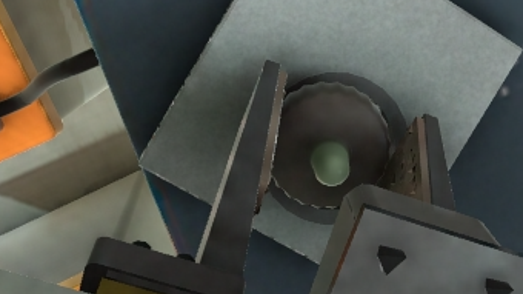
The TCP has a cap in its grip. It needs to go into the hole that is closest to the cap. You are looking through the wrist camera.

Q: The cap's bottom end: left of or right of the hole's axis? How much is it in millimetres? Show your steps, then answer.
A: Leading end at (325, 140), hole at (334, 149)
Gap along the axis ≈ 4.7 mm
Pushed straight in, it lands at (323, 138)
Its miss has a component of 11.6 px left
Scale that way ≈ 3.35 px/mm
Offset = 11.6 / 3.35 = 3.5 mm
Answer: 3.5 mm left
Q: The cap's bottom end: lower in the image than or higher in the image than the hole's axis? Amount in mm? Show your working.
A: Leading end at (325, 140), hole at (334, 149)
Gap along the axis ≈ 4.7 mm
Pushed straight in, it lands at (323, 138)
Its miss has a component of 11.8 px up in the image
Scale that way ≈ 3.35 px/mm
Offset = 11.8 / 3.35 = 3.5 mm
Answer: 3.5 mm higher
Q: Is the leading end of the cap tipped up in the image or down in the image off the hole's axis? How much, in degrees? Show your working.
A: Leading end at (325, 140)
20 mm back along its center line: (331, 166)
If it were straight, that would be at (338, 152)
The difference has a component of 14.4 px down in the image
At about 3.76 px/mm, that's 14.4 / 3.76 = 3.8 mm
Its back end leans asin(3.8 / 20) = 11° that way, so its leading end points up in the image
Answer: 11° up
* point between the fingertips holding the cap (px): (335, 126)
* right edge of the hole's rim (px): (395, 148)
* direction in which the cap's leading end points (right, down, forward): [-0.05, -0.34, 0.94]
